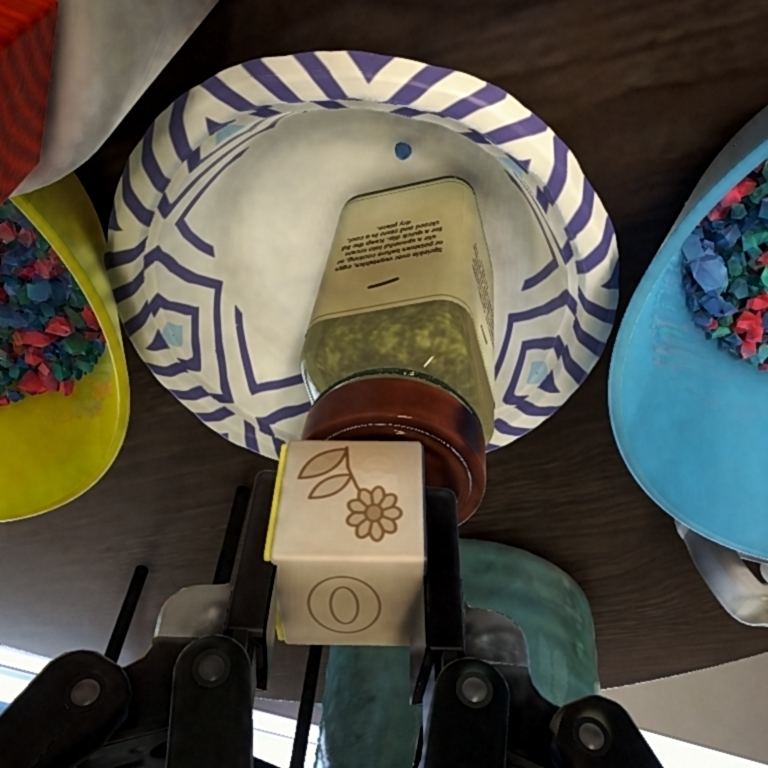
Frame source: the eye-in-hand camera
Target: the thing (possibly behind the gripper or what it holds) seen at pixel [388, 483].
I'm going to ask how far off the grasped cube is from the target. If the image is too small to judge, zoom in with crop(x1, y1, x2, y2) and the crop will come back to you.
crop(160, 210, 610, 660)
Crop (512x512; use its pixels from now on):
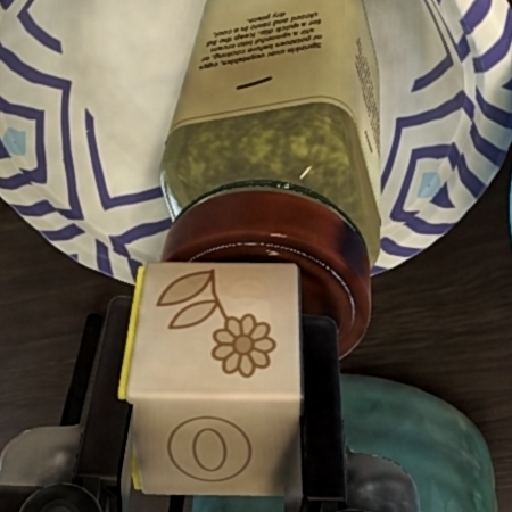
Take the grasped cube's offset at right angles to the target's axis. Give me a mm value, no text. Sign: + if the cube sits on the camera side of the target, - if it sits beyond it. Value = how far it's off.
2.8
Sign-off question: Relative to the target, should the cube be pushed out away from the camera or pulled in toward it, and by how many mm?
Out away from the camera, 2.8 mm
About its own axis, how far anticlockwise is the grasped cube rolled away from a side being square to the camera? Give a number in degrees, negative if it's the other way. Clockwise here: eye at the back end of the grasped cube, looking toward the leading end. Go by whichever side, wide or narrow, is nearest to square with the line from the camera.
4
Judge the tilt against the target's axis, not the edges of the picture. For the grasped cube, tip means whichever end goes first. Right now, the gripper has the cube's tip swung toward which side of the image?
Left
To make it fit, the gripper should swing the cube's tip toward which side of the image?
Right
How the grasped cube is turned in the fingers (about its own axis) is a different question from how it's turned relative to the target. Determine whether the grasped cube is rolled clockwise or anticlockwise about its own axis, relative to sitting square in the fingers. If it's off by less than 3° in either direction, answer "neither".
Anticlockwise
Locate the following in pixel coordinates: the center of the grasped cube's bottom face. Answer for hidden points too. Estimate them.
(221, 314)
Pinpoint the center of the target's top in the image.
(259, 311)
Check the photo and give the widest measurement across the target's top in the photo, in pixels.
220
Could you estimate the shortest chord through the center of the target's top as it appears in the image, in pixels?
142
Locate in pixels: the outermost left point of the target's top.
(150, 296)
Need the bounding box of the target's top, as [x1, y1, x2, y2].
[151, 233, 370, 377]
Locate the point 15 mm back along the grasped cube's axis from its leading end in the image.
(218, 377)
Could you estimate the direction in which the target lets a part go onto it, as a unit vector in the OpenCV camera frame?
[0.09, -0.67, 0.74]
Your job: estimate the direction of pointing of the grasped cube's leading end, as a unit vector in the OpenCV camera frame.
[0.02, -0.66, 0.75]
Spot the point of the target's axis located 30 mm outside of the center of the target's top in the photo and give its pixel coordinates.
(244, 443)
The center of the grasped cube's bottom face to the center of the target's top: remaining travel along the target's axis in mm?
4.3 mm
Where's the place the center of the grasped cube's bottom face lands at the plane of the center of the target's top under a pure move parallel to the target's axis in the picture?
(224, 297)
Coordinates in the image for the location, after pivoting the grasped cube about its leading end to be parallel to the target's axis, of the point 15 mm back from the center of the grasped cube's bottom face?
(212, 378)
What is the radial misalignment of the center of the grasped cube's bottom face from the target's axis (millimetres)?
7.8
